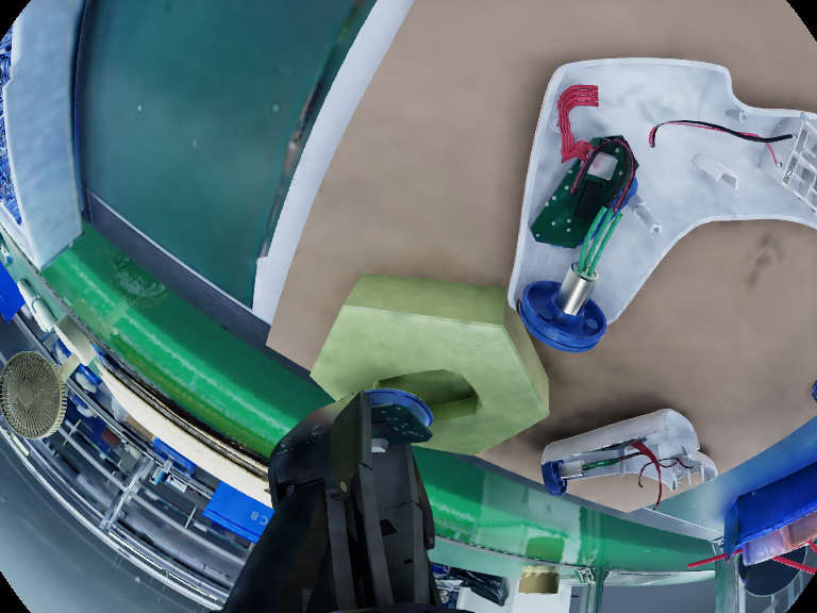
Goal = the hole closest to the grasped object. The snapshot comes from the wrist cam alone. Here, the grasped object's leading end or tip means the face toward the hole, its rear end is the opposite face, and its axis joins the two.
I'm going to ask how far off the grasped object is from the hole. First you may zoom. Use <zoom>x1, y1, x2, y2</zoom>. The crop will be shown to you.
<zoom>230, 270, 540, 580</zoom>
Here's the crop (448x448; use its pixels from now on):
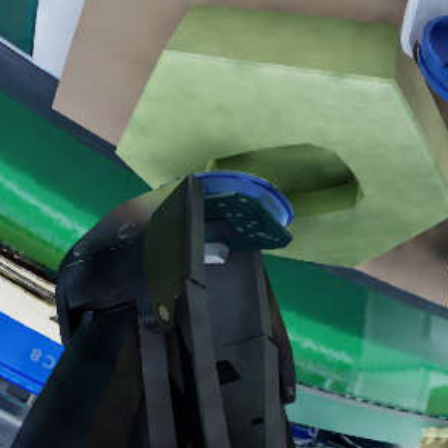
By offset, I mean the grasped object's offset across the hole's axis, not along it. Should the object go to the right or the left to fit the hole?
It should go to the right.
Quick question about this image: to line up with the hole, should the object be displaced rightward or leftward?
It should be displaced rightward.
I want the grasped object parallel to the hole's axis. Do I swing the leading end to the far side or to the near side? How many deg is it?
Near side, 1 deg
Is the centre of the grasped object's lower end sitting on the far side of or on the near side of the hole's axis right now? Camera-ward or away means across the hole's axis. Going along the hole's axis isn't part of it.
Far side
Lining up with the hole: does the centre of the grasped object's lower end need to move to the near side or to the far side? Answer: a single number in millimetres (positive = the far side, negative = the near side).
-9.9
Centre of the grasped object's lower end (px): (222, 200)
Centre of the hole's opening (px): (277, 186)
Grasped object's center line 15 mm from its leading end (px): (208, 239)
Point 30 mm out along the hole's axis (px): (253, 272)
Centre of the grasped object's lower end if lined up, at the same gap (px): (274, 199)
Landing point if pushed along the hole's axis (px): (226, 188)
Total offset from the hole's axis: 18.2 mm
